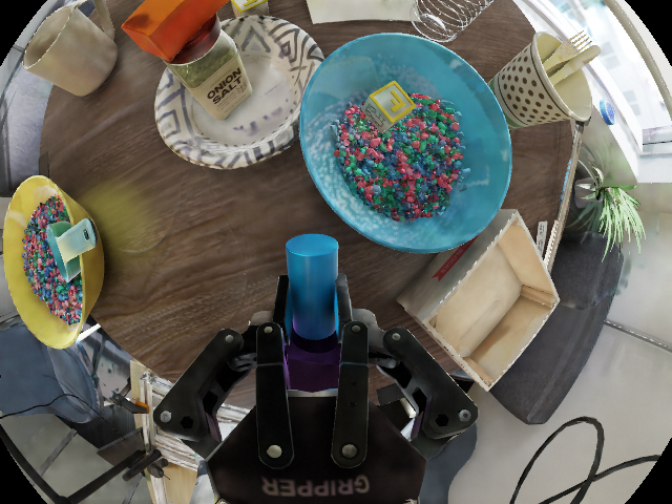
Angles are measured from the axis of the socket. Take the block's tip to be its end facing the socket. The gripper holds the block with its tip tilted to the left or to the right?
The tip is tilted to the right.
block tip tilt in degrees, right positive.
8.7
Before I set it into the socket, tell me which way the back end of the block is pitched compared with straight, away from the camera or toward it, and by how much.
Toward the camera by 5.1°
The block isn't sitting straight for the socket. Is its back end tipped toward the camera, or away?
Toward
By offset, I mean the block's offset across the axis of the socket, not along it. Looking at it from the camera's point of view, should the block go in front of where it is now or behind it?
front
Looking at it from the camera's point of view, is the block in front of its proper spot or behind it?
behind
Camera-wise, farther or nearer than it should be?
Farther
